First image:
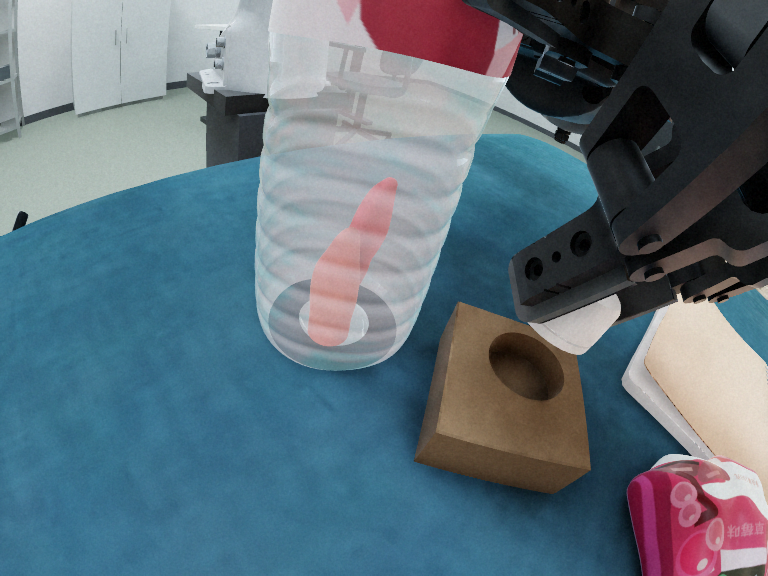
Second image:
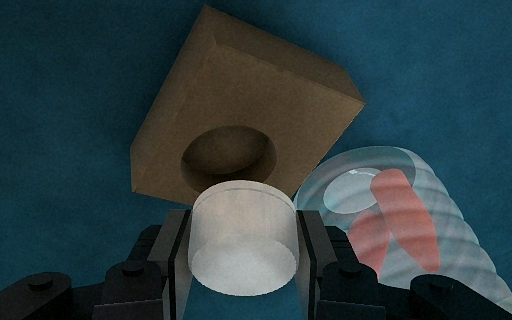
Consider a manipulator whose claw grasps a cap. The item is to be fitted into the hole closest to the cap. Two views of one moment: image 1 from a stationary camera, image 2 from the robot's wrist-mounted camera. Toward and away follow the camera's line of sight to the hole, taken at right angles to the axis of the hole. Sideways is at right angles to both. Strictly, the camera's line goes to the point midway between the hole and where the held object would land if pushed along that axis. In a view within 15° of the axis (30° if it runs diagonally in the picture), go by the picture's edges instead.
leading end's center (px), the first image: (551, 321)
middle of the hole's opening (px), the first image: (527, 364)
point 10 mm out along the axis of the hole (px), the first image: (540, 348)
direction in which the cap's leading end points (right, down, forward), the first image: [-0.39, 0.72, 0.57]
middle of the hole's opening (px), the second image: (229, 163)
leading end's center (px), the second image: (244, 214)
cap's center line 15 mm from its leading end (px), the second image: (244, 252)
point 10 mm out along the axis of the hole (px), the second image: (234, 183)
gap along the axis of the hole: 21.9 mm
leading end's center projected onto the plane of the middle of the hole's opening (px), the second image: (232, 167)
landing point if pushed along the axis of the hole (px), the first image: (523, 360)
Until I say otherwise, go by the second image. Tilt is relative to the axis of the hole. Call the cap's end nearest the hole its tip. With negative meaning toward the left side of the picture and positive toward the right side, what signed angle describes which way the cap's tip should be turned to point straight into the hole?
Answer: -11°
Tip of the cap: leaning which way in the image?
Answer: Right
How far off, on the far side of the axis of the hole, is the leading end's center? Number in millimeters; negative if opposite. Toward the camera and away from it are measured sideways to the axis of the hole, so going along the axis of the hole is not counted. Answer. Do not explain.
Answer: 2.3
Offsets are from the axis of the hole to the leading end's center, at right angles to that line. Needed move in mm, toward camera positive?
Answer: 2.3 mm
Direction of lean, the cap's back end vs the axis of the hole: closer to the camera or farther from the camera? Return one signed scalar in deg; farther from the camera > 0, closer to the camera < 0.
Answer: -2
